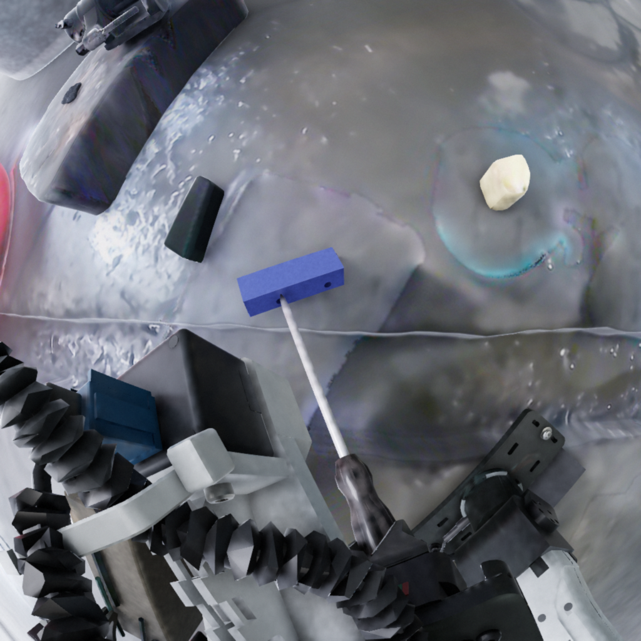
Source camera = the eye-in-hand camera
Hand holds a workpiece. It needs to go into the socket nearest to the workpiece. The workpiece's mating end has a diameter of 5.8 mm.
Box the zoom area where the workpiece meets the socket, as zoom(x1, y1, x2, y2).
zoom(250, 260, 350, 360)
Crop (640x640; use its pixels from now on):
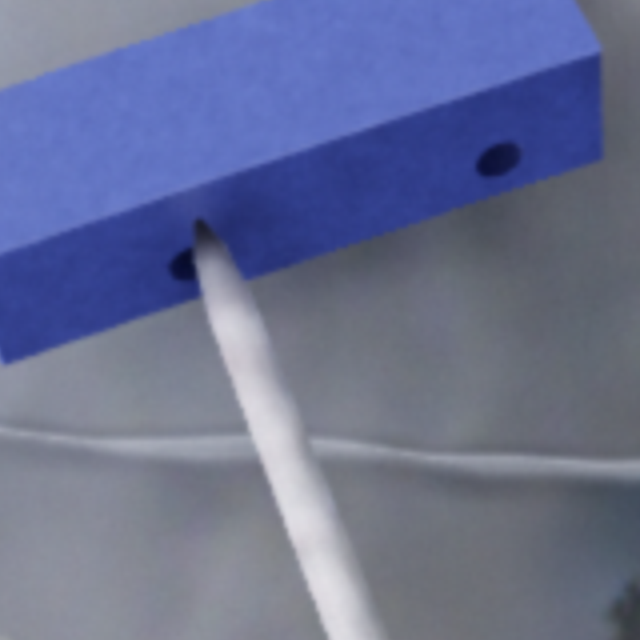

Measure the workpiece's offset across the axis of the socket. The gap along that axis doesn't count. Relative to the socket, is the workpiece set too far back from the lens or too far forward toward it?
Too far forward toward the lens, 8.6 mm.

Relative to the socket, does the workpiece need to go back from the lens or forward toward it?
Back from the lens, 8.6 mm.

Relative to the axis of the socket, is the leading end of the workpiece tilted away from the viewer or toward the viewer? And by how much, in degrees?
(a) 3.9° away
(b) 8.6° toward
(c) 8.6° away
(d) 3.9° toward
c

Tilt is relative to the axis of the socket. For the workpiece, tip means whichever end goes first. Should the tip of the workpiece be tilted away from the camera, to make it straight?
No

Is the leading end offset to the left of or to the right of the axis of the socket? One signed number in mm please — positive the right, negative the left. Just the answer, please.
2.5

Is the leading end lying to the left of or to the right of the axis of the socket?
right
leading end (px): x=198, y=222
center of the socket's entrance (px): x=193, y=264
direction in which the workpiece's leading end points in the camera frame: [-0.33, -0.69, 0.65]
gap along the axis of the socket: 0.8 mm
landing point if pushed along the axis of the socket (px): x=197, y=217
